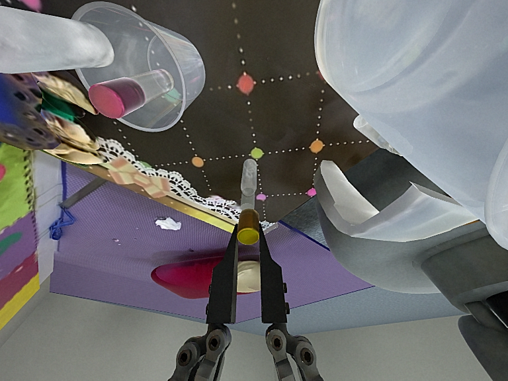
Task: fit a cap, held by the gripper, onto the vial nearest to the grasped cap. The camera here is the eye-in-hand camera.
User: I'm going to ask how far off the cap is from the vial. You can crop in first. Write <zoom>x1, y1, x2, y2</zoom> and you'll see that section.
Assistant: <zoom>220, 170, 320, 270</zoom>
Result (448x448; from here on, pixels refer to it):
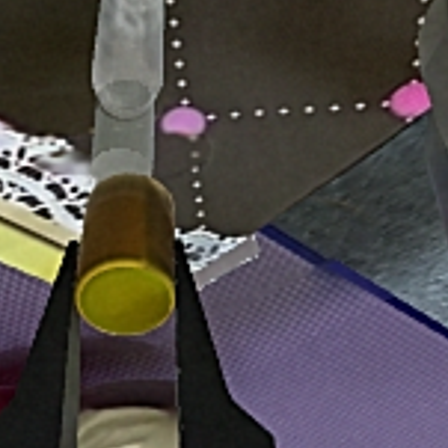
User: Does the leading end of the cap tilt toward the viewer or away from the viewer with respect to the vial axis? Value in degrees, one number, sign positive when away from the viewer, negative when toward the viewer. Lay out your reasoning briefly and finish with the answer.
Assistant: Leading end at x=129, y=209
20 mm back along its center line: x=126, y=285
If it were straight, that would be at x=125, y=301
The difference has a component of 14.0 px toward the viewer
At about 3.45 px/mm, that's 14.0 / 3.45 = 4.1 mm
Its rear end leans asin(4.1 / 20) = 12° that way, so its leading end points away from the viewer
=> 12
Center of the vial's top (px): x=121, y=170
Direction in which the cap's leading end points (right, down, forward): [0.00, -0.49, 0.87]
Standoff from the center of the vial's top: 10.3 mm
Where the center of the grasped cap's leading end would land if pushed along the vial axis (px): x=131, y=169
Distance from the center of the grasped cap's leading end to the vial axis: 2.1 mm
